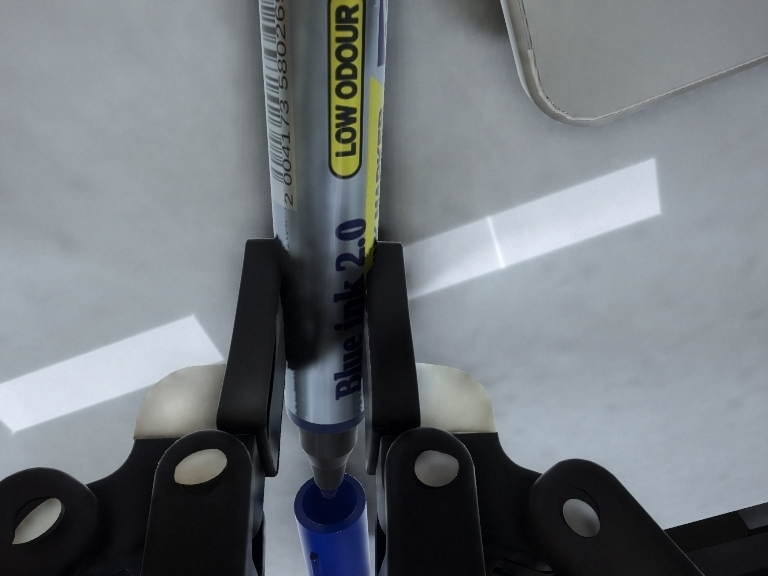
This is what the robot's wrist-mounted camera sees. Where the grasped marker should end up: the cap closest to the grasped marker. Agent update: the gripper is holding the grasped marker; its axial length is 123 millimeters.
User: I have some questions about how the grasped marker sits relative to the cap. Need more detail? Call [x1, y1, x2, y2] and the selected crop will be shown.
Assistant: [270, 410, 400, 540]
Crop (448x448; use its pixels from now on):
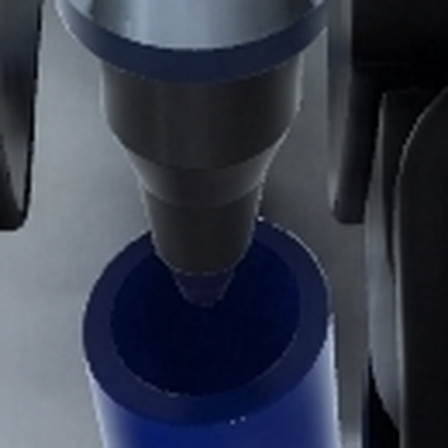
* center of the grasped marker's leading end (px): (203, 300)
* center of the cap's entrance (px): (206, 310)
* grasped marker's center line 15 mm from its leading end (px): (201, 154)
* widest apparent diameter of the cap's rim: 193 px
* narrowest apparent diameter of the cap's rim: 160 px
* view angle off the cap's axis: 37°
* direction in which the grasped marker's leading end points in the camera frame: [-0.05, 0.85, 0.53]
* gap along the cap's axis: 1.0 mm
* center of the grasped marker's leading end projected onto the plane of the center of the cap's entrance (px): (204, 308)
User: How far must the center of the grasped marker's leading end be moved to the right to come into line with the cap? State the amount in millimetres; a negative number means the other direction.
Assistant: 0.1
